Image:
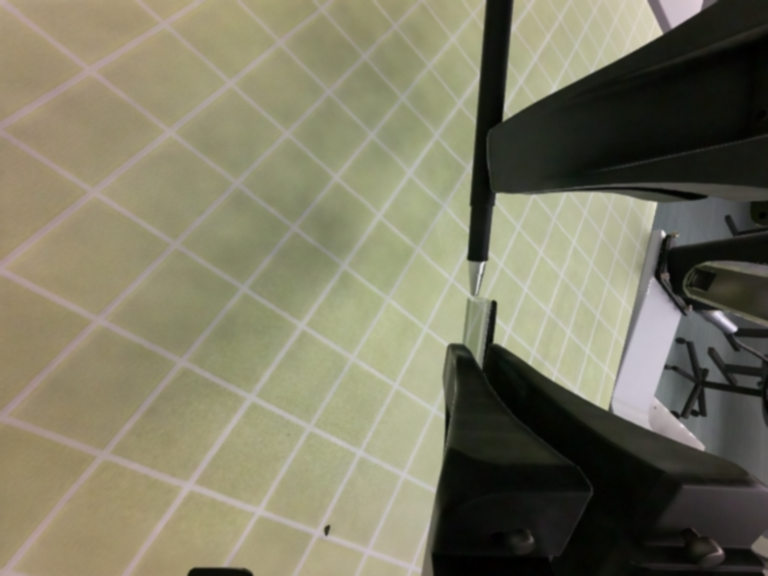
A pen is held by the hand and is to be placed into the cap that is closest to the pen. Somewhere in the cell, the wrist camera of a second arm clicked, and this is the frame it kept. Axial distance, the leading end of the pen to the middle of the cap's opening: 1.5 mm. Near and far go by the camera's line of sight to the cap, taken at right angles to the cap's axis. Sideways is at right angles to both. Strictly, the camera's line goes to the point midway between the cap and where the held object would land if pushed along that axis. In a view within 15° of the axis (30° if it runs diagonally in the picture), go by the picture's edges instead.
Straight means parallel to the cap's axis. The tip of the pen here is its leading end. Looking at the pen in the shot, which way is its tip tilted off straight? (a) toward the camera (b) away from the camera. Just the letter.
b
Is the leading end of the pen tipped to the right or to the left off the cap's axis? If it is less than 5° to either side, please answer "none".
none
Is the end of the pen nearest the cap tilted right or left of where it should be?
right
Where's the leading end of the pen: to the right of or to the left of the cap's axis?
left
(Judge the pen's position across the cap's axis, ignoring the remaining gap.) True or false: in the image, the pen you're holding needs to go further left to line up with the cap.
False
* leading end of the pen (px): x=474, y=295
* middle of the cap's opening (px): x=478, y=299
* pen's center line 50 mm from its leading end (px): x=485, y=169
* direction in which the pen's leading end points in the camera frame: [0.01, 0.96, 0.27]
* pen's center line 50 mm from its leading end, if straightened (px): x=489, y=170
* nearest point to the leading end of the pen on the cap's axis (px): x=479, y=296
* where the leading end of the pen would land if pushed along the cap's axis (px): x=473, y=298
